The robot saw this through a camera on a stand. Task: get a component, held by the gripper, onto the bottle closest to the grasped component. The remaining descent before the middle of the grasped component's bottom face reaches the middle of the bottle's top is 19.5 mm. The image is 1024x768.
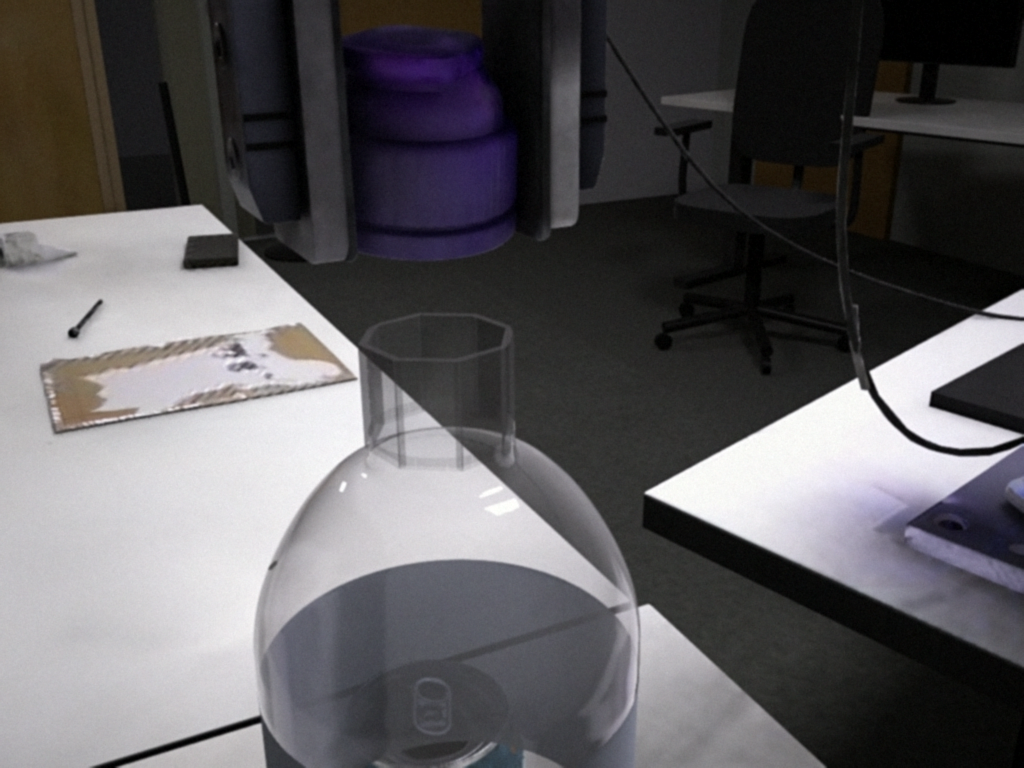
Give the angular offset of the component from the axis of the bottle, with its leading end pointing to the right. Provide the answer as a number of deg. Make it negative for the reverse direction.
-3
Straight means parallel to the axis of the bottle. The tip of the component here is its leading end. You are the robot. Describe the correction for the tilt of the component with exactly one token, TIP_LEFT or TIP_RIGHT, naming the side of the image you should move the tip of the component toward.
TIP_RIGHT
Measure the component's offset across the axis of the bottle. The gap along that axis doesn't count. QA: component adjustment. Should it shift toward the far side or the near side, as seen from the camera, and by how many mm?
Far side, 1.5 mm
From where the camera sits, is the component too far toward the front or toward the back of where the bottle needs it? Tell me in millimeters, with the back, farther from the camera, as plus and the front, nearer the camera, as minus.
-1.5 mm
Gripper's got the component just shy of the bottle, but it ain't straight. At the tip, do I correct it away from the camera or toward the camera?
Toward
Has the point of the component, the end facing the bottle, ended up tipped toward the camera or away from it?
Away from it
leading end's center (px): x=415, y=223
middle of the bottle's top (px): x=436, y=335
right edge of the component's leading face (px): x=516, y=225
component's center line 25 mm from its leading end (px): x=416, y=62
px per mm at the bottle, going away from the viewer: 1.9
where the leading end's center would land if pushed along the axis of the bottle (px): x=420, y=338
